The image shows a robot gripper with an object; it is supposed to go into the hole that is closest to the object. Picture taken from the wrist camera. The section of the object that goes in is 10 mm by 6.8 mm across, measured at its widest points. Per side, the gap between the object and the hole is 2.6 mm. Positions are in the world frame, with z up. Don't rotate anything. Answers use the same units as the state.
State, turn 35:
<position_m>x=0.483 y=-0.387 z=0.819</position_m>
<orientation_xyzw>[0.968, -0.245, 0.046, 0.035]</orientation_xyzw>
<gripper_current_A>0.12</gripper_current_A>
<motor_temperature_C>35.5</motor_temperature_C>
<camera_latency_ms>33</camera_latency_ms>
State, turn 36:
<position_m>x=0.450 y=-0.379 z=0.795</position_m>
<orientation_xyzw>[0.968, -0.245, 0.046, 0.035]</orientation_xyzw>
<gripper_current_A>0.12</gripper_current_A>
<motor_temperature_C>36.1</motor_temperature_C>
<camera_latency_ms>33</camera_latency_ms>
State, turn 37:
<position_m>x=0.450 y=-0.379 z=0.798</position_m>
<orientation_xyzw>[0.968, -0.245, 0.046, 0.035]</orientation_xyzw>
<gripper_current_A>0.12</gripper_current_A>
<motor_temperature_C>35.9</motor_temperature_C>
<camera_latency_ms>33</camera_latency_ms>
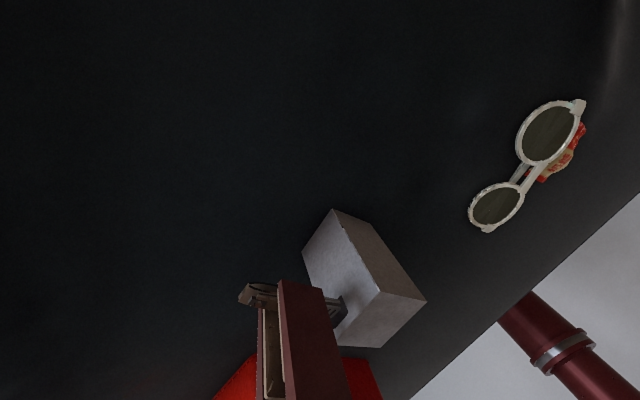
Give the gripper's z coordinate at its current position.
0.798 m
